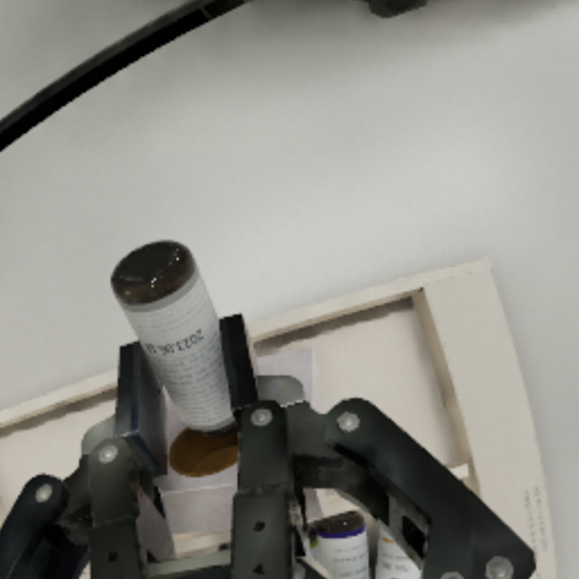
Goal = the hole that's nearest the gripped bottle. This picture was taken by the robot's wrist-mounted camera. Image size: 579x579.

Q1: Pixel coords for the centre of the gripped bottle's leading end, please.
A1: [220, 419]
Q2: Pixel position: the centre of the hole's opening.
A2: [210, 443]
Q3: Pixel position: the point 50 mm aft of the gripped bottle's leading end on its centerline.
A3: [171, 313]
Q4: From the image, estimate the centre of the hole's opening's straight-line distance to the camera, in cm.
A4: 19.0 cm
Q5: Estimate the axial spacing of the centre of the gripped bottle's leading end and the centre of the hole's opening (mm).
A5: 5.8 mm
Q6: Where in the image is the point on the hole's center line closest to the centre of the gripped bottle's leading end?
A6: [204, 431]
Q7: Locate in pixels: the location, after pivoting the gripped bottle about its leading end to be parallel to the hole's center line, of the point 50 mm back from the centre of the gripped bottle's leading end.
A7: [165, 296]
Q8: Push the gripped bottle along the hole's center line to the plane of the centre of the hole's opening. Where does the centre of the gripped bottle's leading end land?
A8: [225, 431]
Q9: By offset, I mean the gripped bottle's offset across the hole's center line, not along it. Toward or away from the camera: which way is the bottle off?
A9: Away from the camera
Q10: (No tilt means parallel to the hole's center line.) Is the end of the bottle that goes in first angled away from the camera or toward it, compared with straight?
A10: away
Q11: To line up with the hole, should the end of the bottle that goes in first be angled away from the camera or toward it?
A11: toward
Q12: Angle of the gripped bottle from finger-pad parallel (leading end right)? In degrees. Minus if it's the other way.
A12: 0
